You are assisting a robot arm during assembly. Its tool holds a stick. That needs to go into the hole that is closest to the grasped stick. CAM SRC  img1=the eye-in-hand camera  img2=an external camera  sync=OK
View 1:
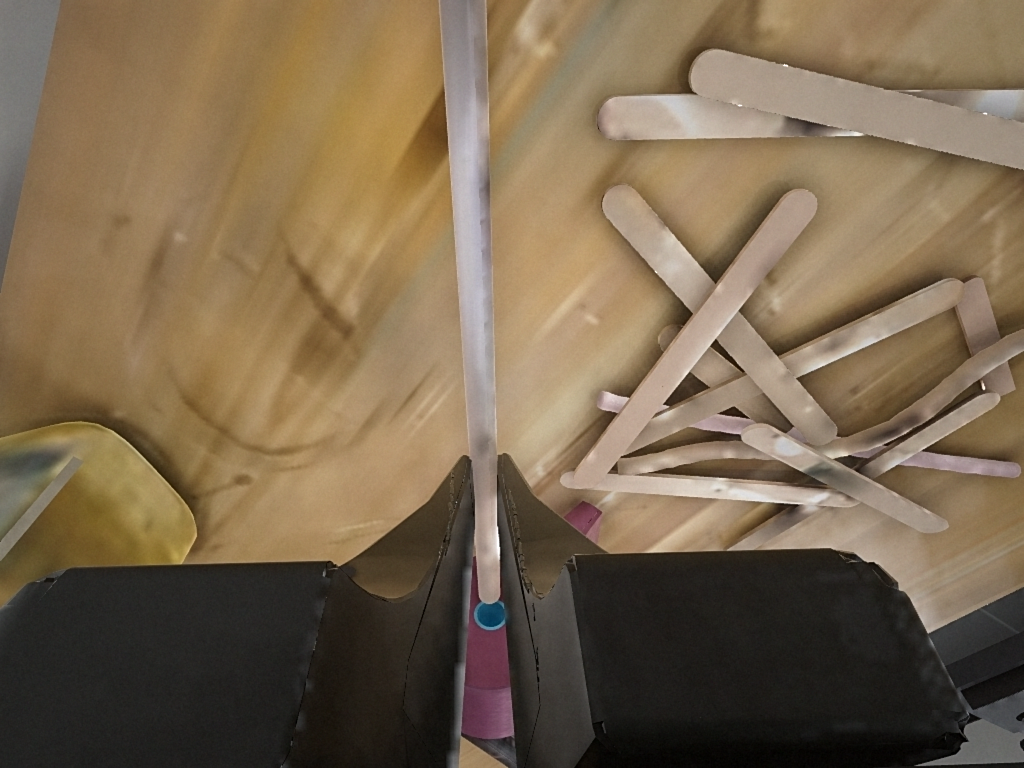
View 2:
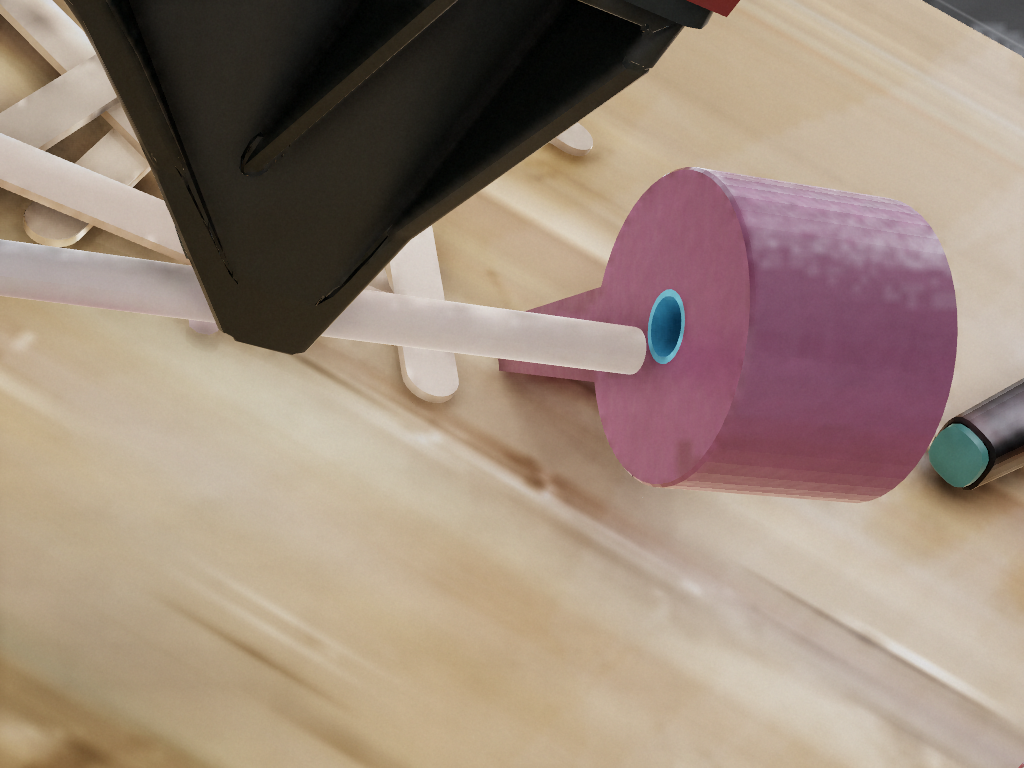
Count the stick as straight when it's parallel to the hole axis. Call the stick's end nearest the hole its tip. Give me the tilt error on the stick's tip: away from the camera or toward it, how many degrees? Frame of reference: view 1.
Away from the camera, 2°
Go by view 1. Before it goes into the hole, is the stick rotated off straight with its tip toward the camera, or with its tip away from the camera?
It's rotated with its tip away from the camera.
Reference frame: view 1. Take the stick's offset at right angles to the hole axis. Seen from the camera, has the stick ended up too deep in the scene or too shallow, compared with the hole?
Too deep
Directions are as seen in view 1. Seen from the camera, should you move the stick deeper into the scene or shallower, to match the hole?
Shallower
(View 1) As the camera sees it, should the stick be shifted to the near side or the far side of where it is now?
the near side
